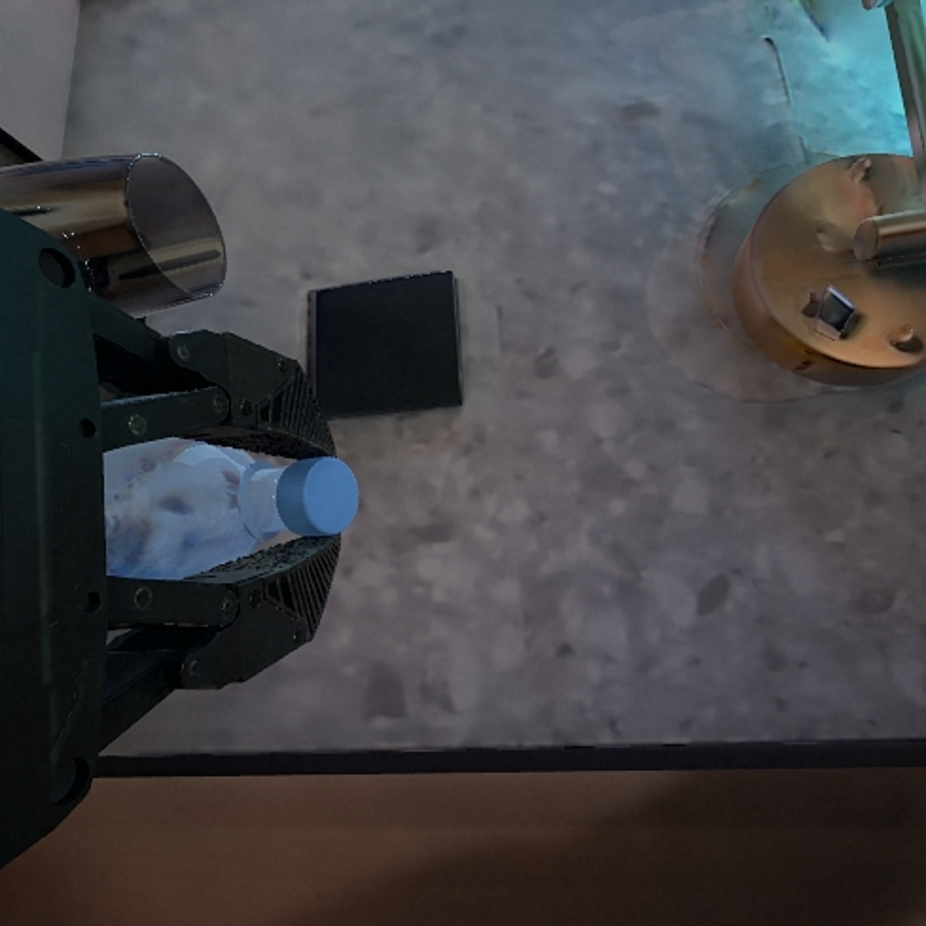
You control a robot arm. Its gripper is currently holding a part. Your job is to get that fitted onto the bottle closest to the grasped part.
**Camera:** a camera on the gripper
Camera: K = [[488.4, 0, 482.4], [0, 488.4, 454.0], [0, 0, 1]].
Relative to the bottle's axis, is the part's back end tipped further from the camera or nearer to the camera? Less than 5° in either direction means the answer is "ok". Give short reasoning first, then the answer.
If it were straight, the part would be seen about 62° from end-on
It's seen about 44° from end-on
Its back end leans 62 - 44 = 18° nearer to the camera, so its leading end points further from the camera
So: nearer
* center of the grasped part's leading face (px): [307, 497]
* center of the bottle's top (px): [289, 498]
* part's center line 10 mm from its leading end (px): [326, 496]
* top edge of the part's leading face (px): [304, 459]
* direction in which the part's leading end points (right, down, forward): [-0.89, 0.10, 0.44]
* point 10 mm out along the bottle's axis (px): [313, 495]
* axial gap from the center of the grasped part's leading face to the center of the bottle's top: 7.0 mm
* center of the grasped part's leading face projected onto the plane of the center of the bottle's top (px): [290, 499]
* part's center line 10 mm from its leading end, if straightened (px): [330, 495]
